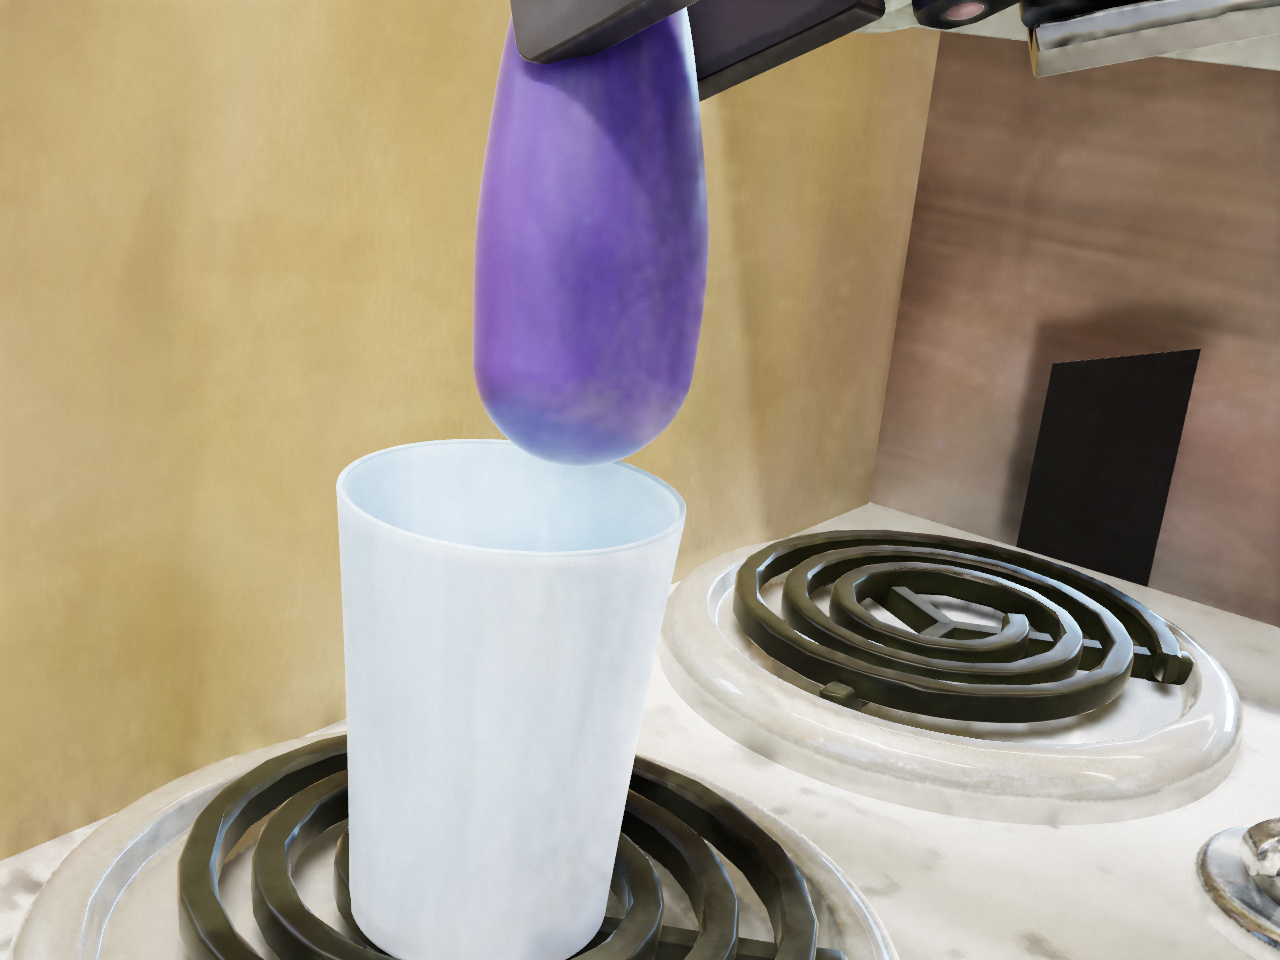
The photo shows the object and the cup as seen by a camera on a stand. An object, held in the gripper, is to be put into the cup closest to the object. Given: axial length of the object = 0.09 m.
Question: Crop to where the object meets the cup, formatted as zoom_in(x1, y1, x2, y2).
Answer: zoom_in(330, 0, 1060, 730)
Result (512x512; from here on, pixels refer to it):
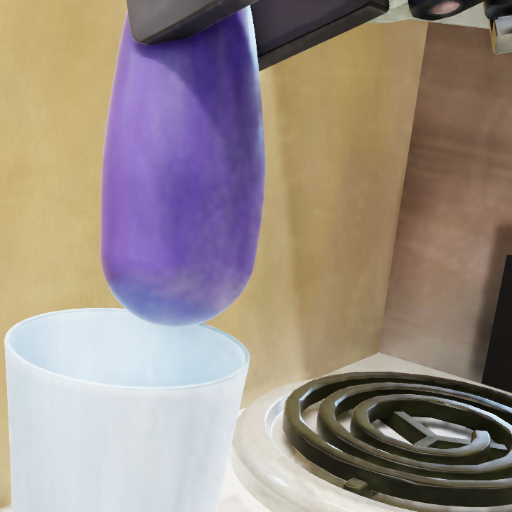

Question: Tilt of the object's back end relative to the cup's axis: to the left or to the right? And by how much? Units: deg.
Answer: 3.2 degrees left

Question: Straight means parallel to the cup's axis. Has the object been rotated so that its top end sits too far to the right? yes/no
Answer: no

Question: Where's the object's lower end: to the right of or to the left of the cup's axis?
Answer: right

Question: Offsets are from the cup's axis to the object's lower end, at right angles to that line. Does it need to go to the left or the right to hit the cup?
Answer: left

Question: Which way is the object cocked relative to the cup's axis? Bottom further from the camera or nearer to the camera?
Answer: nearer

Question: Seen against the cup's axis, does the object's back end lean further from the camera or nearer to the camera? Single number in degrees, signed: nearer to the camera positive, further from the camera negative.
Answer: -11.3

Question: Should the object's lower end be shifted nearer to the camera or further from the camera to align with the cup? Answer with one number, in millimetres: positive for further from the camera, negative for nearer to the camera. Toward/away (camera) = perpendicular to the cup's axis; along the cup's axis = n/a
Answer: 2

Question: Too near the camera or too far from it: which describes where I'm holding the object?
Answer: Too near the camera.

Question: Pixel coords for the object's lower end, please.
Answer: (173,327)

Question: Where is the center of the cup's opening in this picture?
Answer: (129,344)

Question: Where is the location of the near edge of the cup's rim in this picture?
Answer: (122,385)

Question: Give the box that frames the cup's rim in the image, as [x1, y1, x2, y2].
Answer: [10, 309, 244, 386]

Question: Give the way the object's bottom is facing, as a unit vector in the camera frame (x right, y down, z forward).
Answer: [-0.04, 0.99, 0.11]

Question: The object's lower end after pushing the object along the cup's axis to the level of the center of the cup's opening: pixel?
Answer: (171,351)

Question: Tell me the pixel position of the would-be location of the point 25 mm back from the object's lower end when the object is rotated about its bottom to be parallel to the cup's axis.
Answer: (185,201)
